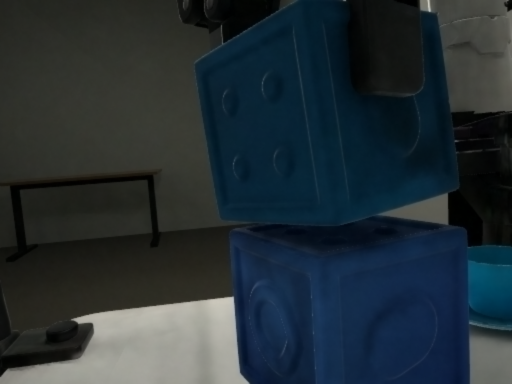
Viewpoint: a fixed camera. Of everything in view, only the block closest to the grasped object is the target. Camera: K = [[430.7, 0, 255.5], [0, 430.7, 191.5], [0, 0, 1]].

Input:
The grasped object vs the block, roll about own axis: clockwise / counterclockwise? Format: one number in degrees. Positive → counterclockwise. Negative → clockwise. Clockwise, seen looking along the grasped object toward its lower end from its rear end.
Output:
8
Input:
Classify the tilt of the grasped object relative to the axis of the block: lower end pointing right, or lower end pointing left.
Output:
Right
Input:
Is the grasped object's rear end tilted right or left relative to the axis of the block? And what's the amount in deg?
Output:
Left, 5°
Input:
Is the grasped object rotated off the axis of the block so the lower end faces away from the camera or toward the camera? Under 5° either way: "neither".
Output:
neither
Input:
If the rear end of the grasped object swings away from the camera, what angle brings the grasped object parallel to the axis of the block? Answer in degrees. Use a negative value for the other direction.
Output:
-1
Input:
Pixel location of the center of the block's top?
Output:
[338, 227]
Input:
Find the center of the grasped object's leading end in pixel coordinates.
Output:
[334, 207]
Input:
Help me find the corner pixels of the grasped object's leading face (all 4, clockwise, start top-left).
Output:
[218, 222], [332, 194], [462, 189], [338, 228]
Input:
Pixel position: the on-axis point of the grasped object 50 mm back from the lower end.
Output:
[311, 49]
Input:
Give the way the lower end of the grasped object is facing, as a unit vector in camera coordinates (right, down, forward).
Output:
[0.16, 0.99, 0.07]
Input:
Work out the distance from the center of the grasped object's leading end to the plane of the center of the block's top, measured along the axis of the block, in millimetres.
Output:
7 mm
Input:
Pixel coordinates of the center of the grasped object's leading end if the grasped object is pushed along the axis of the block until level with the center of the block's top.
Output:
[335, 227]
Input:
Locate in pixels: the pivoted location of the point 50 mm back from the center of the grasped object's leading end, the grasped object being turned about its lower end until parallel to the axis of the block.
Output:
[325, 46]
